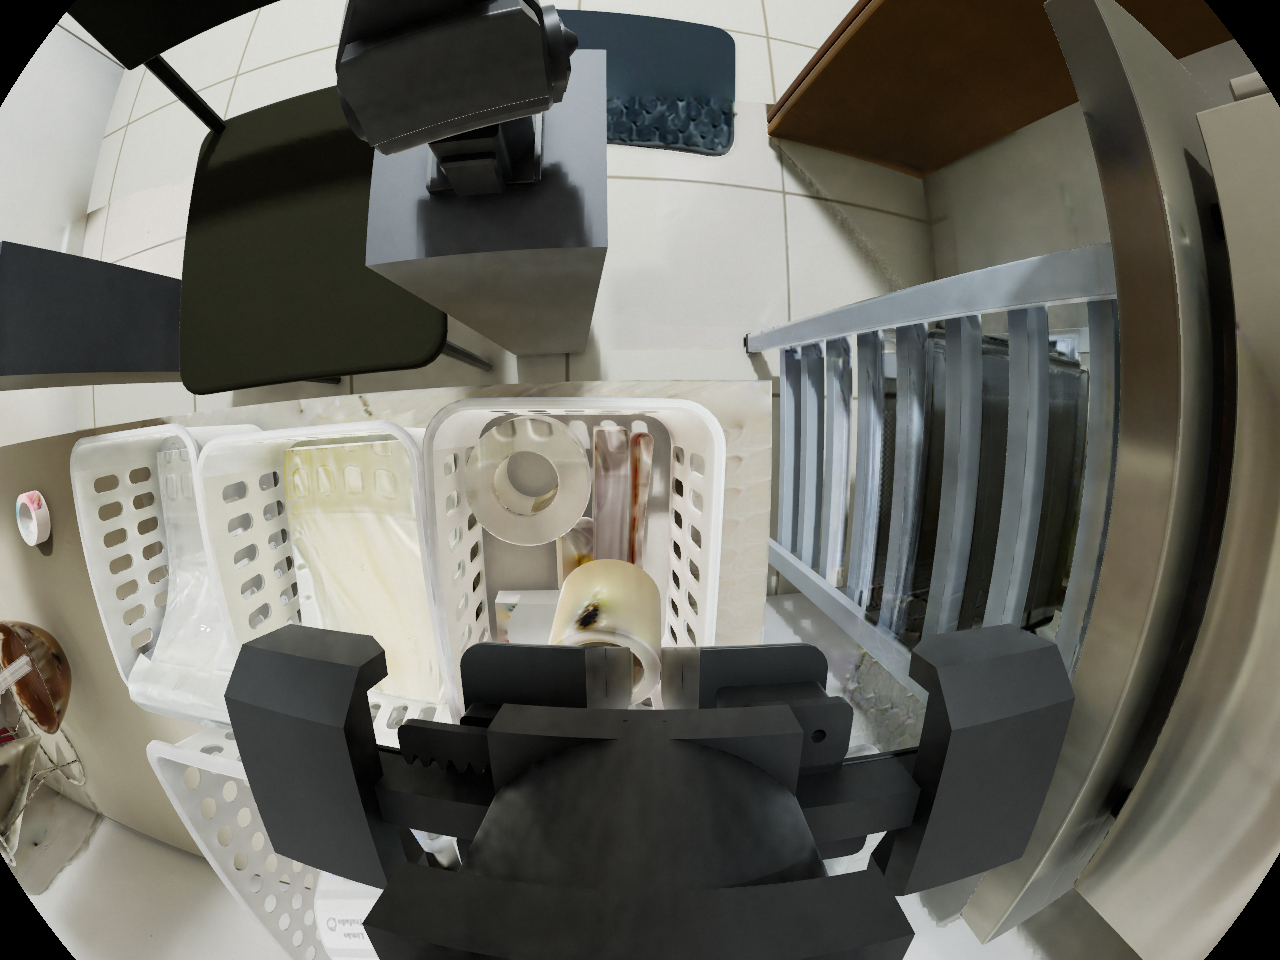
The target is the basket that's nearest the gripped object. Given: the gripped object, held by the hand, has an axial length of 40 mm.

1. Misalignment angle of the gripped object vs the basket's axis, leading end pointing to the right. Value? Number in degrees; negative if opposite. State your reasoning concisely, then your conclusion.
Leading end at [610, 600]
20 mm back along its center line: [606, 633]
If it were straight, that would be at [614, 622]
The difference has a component of 8.5 px to the left
At about 2.75 px/mm, that's 8.5 / 2.75 = 3.1 mm
Its back end leans asin(3.1 / 20) = 9° that way, so its leading end points to the right
=> 9
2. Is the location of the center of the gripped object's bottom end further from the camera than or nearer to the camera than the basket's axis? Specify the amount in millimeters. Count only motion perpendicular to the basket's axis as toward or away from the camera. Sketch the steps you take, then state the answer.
Leading end at [610, 600], basket at [575, 594]
Gap along the axis ≈ 10.8 mm
Pushed straight in, it lands at [608, 590]
Its miss has a component of 1.3 px nearer to the camera
Scale that way ≈ 2.2 px/mm
Offset = 1.3 / 2.2 = 0.6 mm
=> 0.6 mm nearer
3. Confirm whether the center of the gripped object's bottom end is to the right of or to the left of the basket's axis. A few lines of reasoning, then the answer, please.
Leading end at [610, 600], basket at [575, 594]
Gap along the axis ≈ 10.8 mm
Pushed straight in, it lands at [608, 590]
Its miss has a component of 33.2 px to the right
Scale that way ≈ 2.4 px/mm
Offset = 33.2 / 2.4 = 13.8 mm
=> Right
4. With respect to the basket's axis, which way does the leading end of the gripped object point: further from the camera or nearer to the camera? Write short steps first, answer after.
If it were straight, the gripped object would be seen about 24° from end-on
It's seen about 38° from end-on
Its back end leans 38 - 24 = 14° further from the camera, so its leading end points nearer to the camera
=> Nearer
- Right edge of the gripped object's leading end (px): [660, 600]
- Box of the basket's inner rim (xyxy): [429, 409, 718, 737]
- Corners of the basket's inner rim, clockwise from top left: [429, 409], [718, 410], [699, 731], [462, 737]
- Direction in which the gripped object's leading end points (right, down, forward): [0.02, -0.41, 0.91]
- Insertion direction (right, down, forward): [-0.12, -0.17, 0.98]
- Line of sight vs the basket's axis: 23 deg
